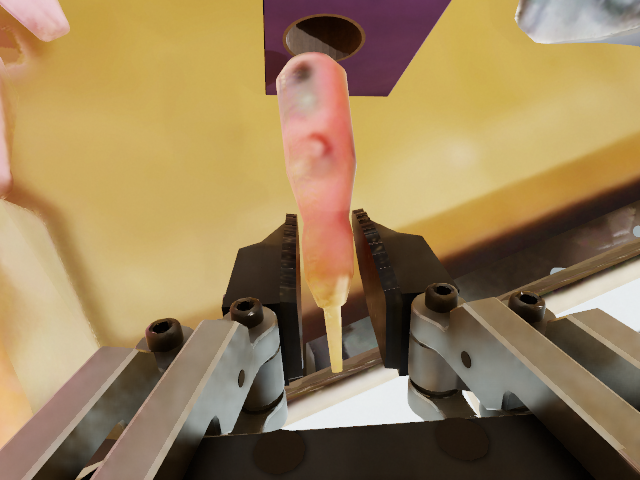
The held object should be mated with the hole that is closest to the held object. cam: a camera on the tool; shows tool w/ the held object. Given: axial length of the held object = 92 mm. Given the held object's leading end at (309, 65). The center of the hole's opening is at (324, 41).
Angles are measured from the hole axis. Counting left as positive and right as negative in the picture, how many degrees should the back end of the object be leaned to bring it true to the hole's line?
4°
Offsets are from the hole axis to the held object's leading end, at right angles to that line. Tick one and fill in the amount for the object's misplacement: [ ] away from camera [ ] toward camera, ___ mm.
Toward camera, 3 mm
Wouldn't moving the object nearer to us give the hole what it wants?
No
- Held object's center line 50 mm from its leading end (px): (326, 226)
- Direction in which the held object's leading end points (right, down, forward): [-0.10, -0.99, 0.09]
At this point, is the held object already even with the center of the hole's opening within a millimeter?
No
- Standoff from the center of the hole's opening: 9 mm
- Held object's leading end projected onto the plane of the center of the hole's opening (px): (308, 36)
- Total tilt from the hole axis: 4°
